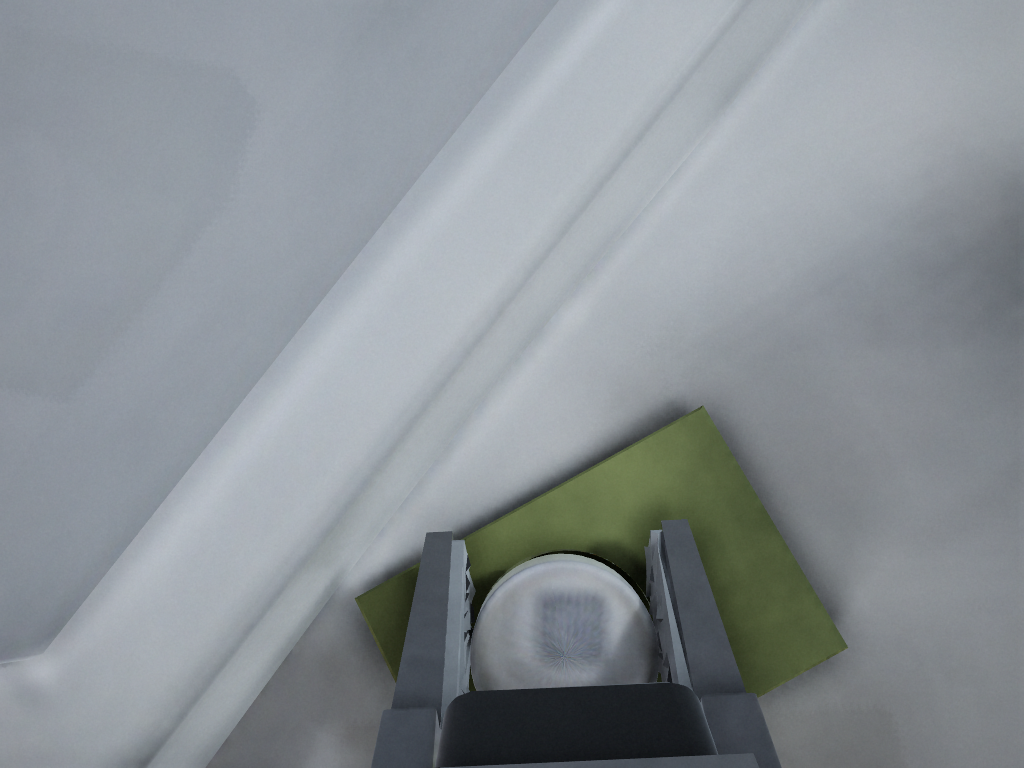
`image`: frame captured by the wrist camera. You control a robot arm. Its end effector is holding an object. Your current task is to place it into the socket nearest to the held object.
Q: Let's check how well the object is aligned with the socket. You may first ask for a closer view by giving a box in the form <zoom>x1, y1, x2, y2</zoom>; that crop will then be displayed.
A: <zoom>330, 358, 740, 768</zoom>
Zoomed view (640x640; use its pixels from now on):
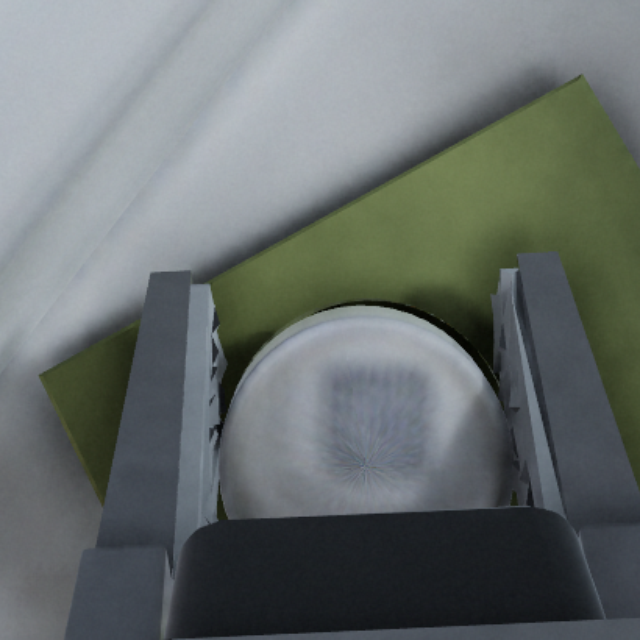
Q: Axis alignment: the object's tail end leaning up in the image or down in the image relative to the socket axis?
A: down
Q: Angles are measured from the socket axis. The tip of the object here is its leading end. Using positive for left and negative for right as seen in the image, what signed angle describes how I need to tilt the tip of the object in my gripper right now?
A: -4°
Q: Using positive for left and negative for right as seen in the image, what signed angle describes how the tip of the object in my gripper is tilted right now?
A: 4°
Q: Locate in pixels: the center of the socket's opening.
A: (368, 444)
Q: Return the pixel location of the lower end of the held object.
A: (363, 445)
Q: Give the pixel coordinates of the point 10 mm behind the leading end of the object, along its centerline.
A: (365, 460)
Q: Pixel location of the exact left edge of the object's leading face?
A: (224, 446)
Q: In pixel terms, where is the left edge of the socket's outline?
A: (225, 443)
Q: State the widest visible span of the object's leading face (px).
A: 285
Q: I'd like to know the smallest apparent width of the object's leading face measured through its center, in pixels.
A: 276
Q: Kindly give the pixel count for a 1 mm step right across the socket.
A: 8.8
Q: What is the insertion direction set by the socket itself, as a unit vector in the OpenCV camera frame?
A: [0.10, 0.19, 0.98]
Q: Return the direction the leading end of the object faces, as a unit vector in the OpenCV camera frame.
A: [0.03, 0.11, 0.99]
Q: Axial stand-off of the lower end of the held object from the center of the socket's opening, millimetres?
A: Can't tell exactly from nearly end-on: roughly 1 to 20 mm. A look from the side would settle it.
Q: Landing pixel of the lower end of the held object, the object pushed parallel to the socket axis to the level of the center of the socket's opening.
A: (366, 441)
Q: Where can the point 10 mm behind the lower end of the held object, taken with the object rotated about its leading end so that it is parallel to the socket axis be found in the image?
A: (358, 451)
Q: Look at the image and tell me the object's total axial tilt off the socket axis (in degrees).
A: 6
